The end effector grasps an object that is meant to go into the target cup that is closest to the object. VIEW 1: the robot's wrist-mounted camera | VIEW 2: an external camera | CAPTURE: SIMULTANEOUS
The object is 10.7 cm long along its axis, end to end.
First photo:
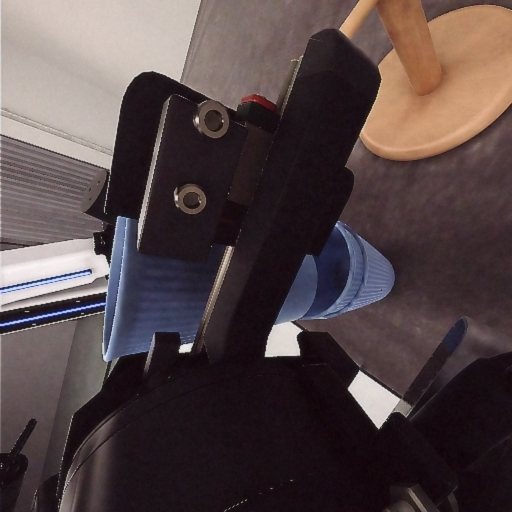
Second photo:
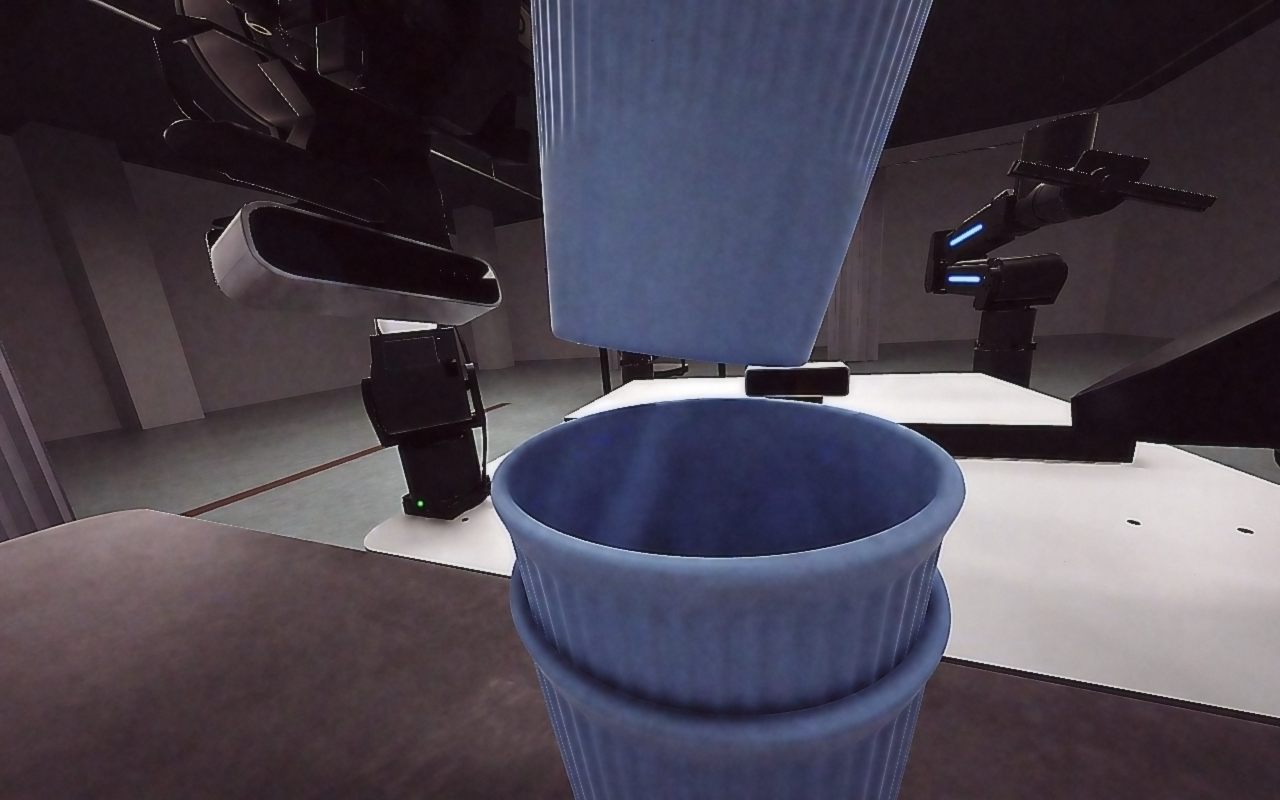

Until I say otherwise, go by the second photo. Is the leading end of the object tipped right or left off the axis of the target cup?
Left
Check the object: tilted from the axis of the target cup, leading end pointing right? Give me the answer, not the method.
No
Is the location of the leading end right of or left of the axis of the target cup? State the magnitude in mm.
Left, 5 mm
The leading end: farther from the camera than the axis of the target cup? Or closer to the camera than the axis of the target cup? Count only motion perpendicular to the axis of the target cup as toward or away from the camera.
Farther
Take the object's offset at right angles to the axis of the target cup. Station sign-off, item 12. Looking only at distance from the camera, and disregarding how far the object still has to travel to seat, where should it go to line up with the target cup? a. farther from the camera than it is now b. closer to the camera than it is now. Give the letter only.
b
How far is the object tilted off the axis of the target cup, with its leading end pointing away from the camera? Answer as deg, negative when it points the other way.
-2
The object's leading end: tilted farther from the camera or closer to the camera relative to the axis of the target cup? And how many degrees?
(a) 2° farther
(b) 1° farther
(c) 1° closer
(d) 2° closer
d
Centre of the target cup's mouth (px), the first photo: (301, 264)
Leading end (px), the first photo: (288, 280)
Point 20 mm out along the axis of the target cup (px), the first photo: (284, 261)
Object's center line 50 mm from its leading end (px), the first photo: (224, 275)
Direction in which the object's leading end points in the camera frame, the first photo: [0.84, 0.11, 0.54]
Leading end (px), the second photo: (676, 349)
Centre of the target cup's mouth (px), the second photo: (703, 440)
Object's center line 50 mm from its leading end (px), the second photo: (708, 103)
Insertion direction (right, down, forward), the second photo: [0.08, 0.98, 0.21]
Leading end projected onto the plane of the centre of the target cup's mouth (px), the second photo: (680, 425)
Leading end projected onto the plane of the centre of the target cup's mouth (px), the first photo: (303, 281)
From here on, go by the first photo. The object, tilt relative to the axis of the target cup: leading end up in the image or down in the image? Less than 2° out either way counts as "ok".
ok
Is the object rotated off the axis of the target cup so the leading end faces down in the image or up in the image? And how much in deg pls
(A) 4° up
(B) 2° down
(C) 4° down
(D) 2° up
D
